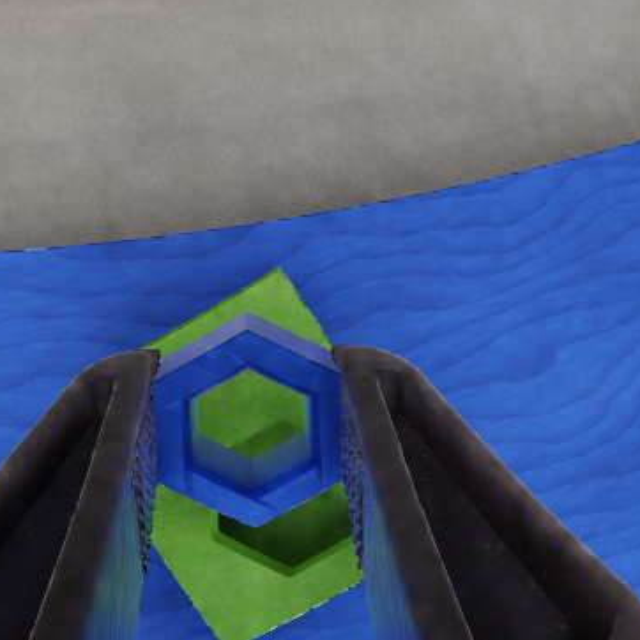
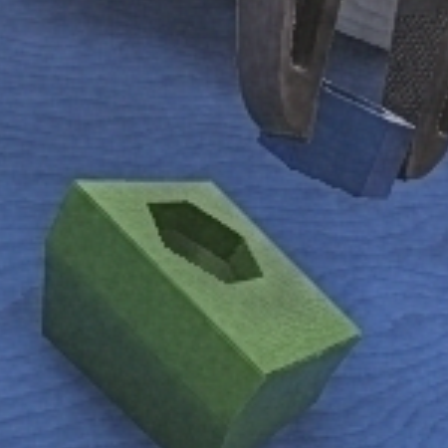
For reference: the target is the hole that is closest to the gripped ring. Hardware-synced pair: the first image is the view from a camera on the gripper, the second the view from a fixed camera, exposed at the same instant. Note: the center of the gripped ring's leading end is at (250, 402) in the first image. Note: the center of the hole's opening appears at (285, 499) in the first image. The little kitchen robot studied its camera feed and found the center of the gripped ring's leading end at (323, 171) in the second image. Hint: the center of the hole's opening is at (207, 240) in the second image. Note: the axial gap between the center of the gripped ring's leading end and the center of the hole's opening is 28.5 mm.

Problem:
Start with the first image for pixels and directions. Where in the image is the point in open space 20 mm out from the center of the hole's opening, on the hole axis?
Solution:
(273, 521)
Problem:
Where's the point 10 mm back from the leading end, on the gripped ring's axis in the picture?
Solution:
(251, 427)
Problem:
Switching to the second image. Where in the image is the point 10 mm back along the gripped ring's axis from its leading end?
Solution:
(346, 109)
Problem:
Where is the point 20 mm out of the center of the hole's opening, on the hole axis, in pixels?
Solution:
(259, 154)
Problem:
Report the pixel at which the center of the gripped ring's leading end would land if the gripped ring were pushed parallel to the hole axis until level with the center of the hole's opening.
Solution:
(238, 298)
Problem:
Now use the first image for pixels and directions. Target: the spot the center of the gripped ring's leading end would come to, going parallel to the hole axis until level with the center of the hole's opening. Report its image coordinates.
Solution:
(272, 396)
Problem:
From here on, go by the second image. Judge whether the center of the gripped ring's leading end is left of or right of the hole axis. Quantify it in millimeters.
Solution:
10 mm right
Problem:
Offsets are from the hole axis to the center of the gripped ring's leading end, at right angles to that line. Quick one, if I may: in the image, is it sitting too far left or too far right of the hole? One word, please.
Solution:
right
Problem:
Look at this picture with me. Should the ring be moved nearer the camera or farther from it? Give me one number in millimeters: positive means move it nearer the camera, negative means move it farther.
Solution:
-12 mm
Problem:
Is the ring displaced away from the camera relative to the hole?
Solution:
No
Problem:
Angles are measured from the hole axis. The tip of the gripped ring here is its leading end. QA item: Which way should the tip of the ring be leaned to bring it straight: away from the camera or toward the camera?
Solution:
The tip should be leaned 8.2° away from the camera.
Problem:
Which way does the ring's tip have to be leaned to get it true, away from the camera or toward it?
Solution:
Away
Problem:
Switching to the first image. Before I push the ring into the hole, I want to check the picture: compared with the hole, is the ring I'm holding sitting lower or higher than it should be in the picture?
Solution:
higher
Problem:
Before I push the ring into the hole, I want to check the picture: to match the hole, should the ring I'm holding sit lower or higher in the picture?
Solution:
lower
